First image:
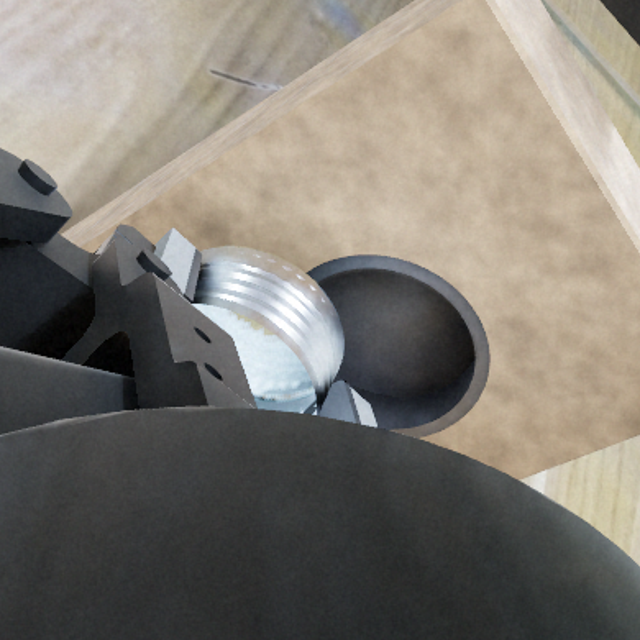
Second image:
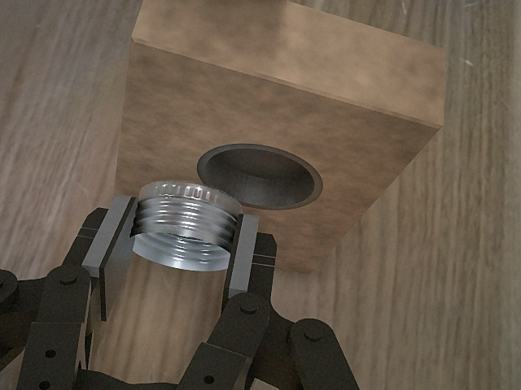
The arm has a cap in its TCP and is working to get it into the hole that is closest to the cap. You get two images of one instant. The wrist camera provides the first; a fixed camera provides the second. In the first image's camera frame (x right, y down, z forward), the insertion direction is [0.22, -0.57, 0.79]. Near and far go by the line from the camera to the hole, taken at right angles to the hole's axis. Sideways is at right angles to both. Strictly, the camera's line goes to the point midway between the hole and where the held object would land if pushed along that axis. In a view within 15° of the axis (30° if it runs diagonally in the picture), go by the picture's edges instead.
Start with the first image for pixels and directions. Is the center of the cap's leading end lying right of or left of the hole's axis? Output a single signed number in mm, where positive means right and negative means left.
-23.5
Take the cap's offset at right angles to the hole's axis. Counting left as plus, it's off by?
23.5 mm
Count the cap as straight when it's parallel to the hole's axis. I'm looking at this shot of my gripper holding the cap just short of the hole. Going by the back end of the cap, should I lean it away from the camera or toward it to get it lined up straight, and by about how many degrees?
Toward the camera, 5°
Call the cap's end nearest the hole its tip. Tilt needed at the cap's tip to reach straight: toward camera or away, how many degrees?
Away, 5°
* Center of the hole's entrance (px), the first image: (379, 352)
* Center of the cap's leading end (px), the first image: (253, 325)
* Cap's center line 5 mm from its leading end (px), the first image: (244, 341)
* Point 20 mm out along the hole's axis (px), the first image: (356, 415)
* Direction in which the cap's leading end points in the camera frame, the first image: [0.26, -0.63, 0.73]
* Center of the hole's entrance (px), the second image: (259, 179)
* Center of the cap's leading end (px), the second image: (191, 201)
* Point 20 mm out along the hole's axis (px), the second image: (249, 233)
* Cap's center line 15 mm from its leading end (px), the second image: (183, 243)
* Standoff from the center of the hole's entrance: 7.3 mm
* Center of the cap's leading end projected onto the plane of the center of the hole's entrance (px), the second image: (196, 183)
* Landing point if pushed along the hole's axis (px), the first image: (264, 304)
